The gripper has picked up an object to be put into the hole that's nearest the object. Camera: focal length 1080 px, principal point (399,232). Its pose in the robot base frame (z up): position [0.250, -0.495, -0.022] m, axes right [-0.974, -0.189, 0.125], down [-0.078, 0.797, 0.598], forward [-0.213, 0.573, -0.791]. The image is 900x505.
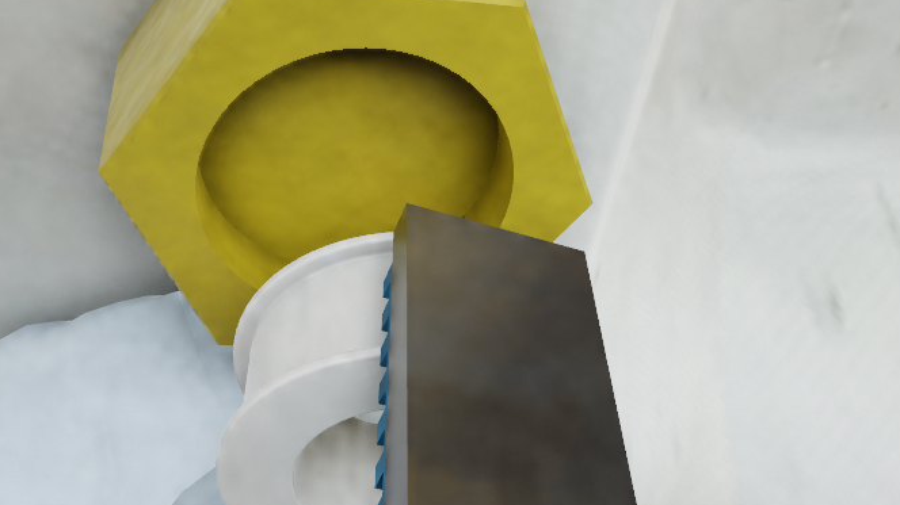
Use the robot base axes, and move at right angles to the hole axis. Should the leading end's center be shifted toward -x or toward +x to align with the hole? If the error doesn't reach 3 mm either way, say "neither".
+x
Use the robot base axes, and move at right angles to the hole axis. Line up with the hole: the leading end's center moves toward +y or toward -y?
-y
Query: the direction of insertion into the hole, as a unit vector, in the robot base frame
[0.00, 0.00, -1.00]
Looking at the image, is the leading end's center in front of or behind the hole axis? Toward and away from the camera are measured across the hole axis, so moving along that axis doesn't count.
Behind
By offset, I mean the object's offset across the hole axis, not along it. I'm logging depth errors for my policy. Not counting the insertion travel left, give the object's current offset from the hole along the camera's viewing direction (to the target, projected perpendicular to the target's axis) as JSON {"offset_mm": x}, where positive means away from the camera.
{"offset_mm": 6.4}
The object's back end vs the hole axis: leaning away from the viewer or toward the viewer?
Away
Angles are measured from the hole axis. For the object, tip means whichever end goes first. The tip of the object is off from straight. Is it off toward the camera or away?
toward
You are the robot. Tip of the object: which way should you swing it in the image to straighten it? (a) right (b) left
b
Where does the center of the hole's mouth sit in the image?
(357,191)
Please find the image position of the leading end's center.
(409,360)
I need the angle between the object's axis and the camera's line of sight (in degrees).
48 degrees
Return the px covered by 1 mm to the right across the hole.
8.5
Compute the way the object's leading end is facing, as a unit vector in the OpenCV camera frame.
[0.00, -0.66, 0.75]
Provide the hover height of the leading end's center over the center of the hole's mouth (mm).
22.8 mm
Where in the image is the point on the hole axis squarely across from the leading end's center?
(378,319)
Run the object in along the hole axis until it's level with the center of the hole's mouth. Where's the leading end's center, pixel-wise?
(384,230)
